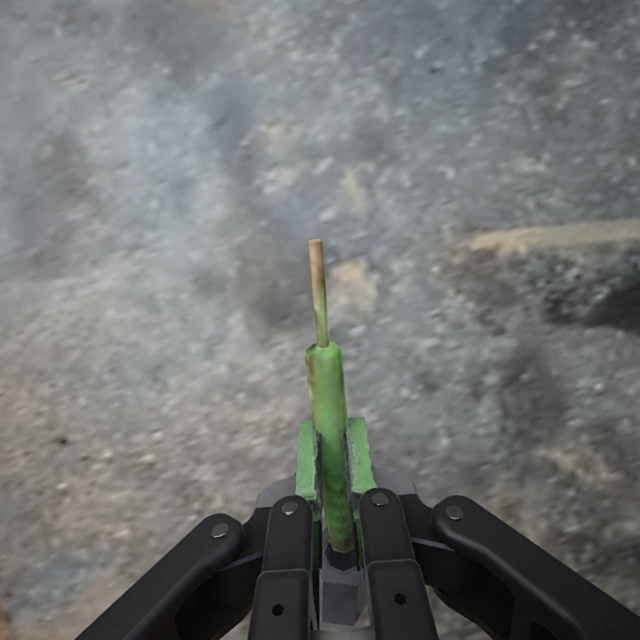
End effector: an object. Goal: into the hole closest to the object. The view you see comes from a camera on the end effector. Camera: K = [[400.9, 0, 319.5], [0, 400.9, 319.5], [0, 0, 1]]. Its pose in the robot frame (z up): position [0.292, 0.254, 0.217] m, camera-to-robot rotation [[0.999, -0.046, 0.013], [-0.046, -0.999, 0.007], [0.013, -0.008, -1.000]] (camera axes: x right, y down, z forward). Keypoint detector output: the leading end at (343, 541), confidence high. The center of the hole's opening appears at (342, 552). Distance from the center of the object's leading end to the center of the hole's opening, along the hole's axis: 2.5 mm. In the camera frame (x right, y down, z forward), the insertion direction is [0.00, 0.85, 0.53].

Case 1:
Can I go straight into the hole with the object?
No. Tilt the object's rear end 7° right and 10° to the near side, pivoting on its leading end. Move the object 0.32 cm to the near side. Then slide it straight in.
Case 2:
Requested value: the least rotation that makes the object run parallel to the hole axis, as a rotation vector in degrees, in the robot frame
[11, 3, -5]
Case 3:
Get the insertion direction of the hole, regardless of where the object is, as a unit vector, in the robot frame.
[-0.03, -0.84, -0.54]
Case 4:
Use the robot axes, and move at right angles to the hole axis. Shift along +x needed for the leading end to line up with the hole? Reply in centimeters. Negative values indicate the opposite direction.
-0.05
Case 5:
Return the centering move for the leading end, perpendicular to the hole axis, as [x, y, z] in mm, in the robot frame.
[-0.5, -1.7, 2.7]
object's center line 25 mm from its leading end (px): (338, 497)
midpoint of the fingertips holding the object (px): (333, 444)
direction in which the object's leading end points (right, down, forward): [0.10, 0.93, 0.36]
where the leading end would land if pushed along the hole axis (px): (343, 545)
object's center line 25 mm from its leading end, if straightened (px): (345, 507)
